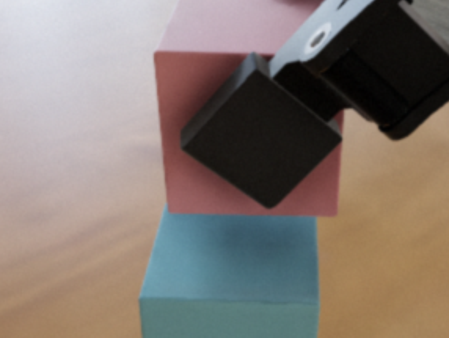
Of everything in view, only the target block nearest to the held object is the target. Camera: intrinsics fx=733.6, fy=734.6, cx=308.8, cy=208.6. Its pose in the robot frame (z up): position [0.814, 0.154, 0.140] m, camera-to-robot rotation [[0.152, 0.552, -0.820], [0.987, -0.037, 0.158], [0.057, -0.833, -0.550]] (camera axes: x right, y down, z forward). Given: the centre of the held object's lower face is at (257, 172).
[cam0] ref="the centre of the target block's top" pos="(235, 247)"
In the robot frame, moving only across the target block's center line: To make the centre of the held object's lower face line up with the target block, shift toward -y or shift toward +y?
-y
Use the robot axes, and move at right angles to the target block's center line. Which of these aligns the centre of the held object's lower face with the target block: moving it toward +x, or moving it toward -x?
+x
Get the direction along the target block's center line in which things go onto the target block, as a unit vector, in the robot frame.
[0.00, 0.00, -1.00]
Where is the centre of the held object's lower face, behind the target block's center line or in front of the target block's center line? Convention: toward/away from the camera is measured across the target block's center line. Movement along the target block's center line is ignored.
behind
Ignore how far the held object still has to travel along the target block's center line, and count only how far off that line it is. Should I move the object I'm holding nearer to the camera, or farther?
I should move it nearer.
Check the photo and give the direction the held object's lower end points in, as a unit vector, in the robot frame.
[0.00, 0.03, -1.00]
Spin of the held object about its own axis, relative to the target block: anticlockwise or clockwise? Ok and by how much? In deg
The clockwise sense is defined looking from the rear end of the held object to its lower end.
clockwise, 0.4°
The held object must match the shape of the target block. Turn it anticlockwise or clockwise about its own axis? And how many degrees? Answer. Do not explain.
anticlockwise, 0.4°
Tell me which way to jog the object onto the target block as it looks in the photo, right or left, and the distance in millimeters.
Left, 3.8 millimeters
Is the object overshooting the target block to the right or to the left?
right
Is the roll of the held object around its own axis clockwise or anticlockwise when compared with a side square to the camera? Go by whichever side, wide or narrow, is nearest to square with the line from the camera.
clockwise
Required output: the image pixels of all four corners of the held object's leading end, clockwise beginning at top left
(189, 134), (332, 137), (337, 218), (167, 214)
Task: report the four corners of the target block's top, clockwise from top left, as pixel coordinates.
(164, 199), (317, 205), (321, 305), (136, 299)
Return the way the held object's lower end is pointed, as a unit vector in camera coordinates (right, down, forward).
[-0.03, 0.83, 0.55]
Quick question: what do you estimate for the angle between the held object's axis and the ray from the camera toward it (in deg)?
59.2°
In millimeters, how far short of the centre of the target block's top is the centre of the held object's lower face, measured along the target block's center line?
7.5 mm
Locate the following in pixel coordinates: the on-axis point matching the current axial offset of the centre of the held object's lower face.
(235, 213)
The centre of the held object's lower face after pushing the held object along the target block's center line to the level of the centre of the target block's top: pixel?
(256, 205)
